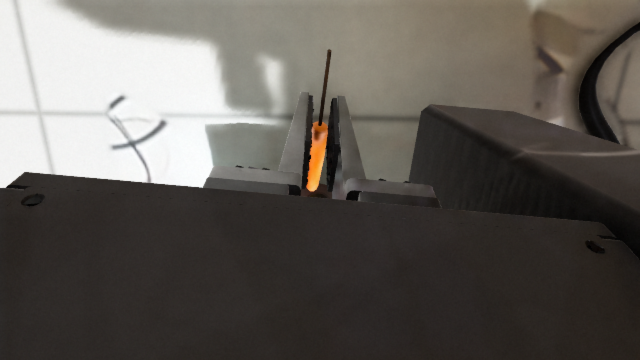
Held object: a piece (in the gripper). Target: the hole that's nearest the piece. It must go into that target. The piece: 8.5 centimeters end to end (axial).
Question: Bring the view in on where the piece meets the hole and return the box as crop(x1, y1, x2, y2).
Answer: crop(270, 140, 370, 240)
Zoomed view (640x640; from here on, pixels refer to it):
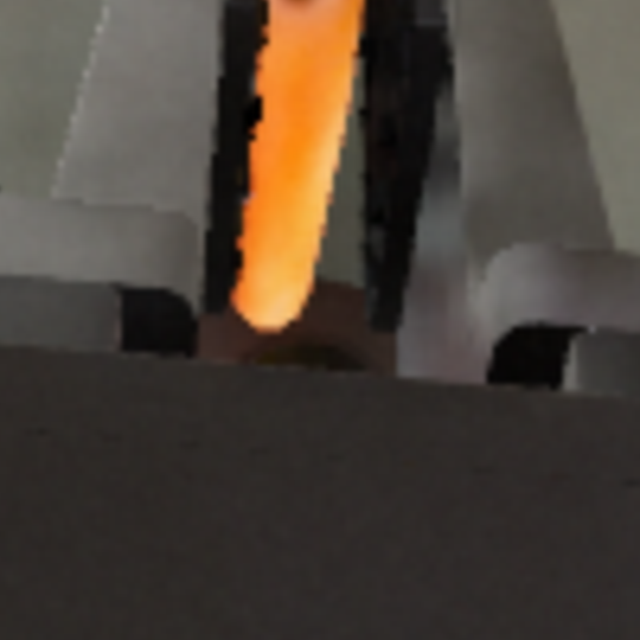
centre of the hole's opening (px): [308, 393]
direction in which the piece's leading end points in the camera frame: [-0.10, 0.68, 0.72]
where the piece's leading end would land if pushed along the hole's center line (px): [266, 318]
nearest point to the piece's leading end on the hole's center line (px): [308, 383]
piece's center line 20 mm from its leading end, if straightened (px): [269, 152]
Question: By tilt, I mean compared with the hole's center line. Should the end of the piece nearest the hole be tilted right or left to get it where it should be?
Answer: right
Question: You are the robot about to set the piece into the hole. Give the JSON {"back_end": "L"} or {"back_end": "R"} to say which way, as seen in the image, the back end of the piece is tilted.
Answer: {"back_end": "R"}
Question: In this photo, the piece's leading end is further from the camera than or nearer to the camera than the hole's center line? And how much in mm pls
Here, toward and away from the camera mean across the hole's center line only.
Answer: 9 mm further
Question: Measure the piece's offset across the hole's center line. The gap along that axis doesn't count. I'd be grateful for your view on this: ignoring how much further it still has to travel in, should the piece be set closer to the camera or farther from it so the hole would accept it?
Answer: closer
